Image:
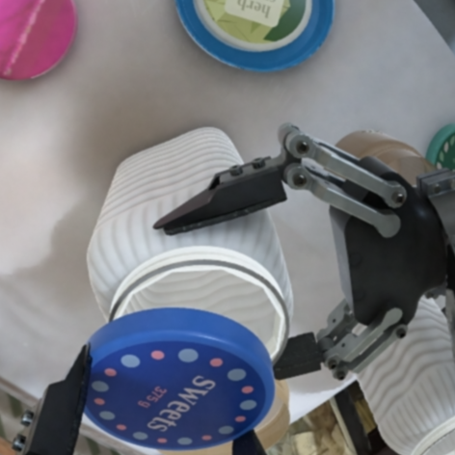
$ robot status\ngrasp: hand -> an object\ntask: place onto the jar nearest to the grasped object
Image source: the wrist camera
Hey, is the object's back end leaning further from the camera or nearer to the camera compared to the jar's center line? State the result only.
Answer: further

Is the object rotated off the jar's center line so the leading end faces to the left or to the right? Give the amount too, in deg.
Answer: right, 2 degrees

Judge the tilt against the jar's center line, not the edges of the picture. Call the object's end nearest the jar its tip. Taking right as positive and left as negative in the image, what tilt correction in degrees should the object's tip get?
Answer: -2°

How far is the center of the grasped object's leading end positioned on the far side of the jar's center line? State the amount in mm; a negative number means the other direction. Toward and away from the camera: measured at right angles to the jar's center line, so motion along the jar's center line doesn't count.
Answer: 10

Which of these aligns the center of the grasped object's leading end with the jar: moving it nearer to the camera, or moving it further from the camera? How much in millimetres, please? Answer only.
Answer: nearer, 10 mm

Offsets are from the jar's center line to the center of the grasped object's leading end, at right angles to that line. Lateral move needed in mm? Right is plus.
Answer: 12 mm

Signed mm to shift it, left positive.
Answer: -12 mm
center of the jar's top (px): [199, 340]
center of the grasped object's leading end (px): [174, 381]
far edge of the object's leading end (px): [177, 431]
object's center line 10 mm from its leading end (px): [173, 399]
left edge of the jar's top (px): [107, 343]
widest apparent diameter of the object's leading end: 194 px
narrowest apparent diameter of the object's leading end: 124 px
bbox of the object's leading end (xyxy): [78, 307, 272, 431]
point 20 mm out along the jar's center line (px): [201, 372]
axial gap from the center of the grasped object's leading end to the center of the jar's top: 16 mm
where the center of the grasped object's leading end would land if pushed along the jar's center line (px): [175, 357]
